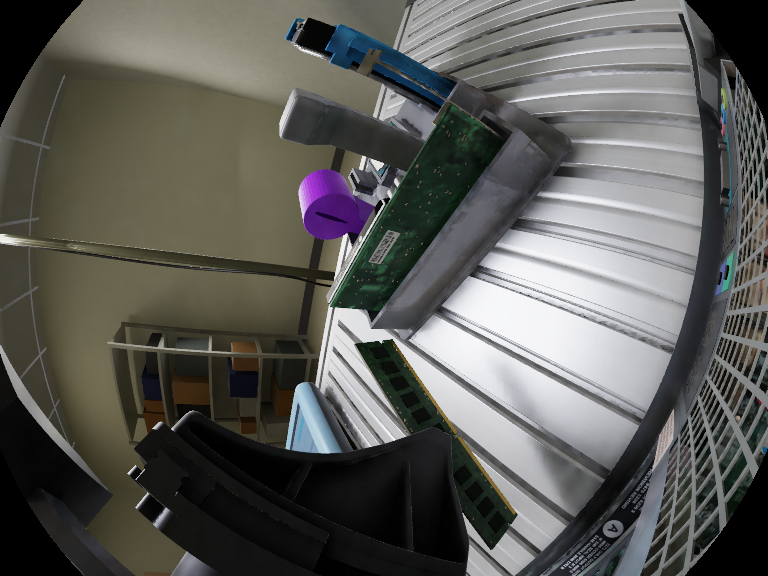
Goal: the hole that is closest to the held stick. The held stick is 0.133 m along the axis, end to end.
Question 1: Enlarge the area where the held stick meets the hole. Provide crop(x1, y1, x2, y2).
crop(170, 146, 600, 576)
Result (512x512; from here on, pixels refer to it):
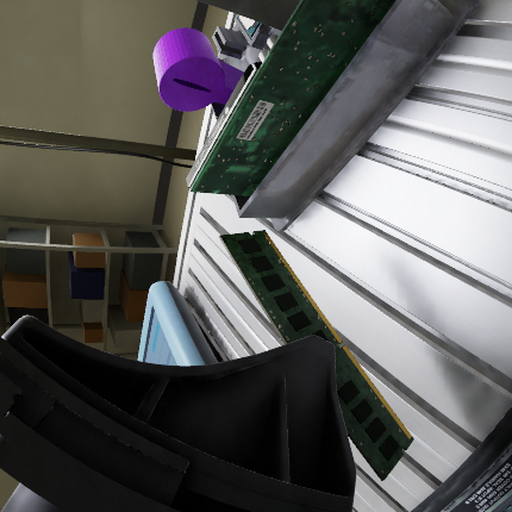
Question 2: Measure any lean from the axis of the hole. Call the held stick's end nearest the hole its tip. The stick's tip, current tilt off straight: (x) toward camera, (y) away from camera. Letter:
x
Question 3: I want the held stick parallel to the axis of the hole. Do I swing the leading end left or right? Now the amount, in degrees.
right, 12 deg
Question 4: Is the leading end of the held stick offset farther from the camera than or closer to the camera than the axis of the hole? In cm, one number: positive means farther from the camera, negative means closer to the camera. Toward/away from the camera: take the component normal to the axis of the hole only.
0.0
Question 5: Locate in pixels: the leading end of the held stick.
(243, 233)
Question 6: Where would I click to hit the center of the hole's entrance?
(192, 85)
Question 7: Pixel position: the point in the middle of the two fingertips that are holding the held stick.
(317, 343)
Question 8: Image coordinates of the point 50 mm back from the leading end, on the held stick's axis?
(297, 316)
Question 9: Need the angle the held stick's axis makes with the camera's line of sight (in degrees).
65 deg
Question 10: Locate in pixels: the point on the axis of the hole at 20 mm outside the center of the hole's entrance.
(197, 101)
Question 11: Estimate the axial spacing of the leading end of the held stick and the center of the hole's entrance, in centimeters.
12.7 cm
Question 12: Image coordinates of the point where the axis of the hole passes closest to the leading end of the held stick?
(241, 233)
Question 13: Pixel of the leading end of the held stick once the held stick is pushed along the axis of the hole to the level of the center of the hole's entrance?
(193, 85)
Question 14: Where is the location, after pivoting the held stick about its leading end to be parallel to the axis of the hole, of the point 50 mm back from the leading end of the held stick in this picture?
(276, 325)
